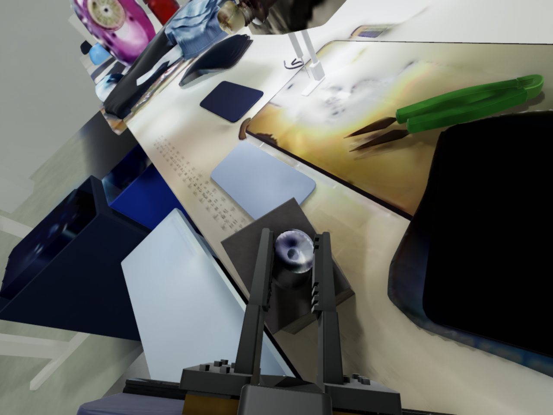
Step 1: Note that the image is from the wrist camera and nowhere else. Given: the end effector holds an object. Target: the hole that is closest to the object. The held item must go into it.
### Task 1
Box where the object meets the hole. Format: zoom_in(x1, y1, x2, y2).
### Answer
zoom_in(230, 200, 380, 350)
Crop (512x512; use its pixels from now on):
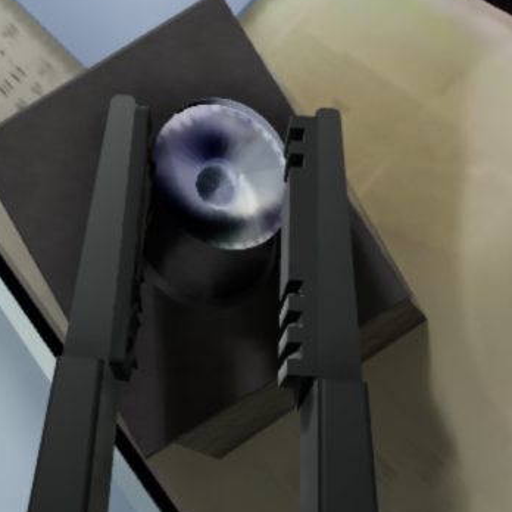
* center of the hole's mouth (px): (199, 226)
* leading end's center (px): (225, 166)
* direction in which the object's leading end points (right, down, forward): [0.10, -0.12, 0.99]
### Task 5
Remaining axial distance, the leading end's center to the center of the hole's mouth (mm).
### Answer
Unclear when looking along the axis: about 0 to 15 mm. A side view would help.
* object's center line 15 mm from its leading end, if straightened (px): (225, 170)
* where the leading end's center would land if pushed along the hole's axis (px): (225, 165)
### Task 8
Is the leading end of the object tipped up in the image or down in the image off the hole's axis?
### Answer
up
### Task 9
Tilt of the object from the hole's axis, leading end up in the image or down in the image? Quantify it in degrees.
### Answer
up, 14°
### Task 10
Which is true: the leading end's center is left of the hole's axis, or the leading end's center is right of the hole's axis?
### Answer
right
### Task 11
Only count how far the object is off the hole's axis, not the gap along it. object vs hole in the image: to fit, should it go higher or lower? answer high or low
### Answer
low
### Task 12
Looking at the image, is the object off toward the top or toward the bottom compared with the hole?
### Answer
It's off toward the top of the image.
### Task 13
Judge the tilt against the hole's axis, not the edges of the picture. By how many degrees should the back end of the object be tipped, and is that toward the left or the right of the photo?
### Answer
2°, toward the right.
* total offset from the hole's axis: 11.4 mm
